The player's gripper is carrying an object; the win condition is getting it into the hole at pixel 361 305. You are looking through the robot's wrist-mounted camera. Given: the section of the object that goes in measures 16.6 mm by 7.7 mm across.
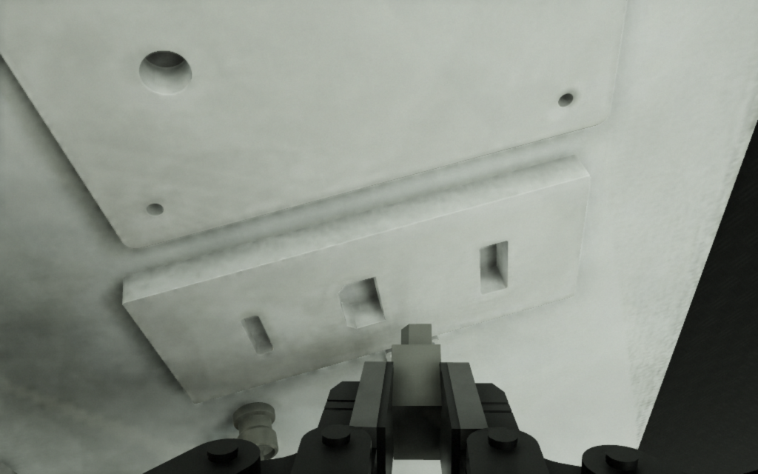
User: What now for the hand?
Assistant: Tilt the object's back end 14° right and 11° away from the camera, pivoting on its leading end. Turn it 6° counterclockwise, as seen from its back end. Move the object 10.8 mm left and 6.4 mm towards the camera. Then push it straight in.
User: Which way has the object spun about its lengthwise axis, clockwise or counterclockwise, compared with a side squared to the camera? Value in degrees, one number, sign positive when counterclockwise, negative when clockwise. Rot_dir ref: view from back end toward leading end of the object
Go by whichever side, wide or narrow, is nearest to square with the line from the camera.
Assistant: 1
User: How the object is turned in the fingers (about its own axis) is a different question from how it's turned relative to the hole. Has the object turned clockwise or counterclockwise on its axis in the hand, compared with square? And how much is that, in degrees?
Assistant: Counterclockwise, 1°
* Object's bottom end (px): [416, 345]
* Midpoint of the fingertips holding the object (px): [416, 413]
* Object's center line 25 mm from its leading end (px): [417, 427]
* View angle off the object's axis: 48°
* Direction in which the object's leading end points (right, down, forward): [0.04, -0.63, 0.77]
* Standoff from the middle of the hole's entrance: 13.1 mm
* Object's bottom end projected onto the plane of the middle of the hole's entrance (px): [403, 306]
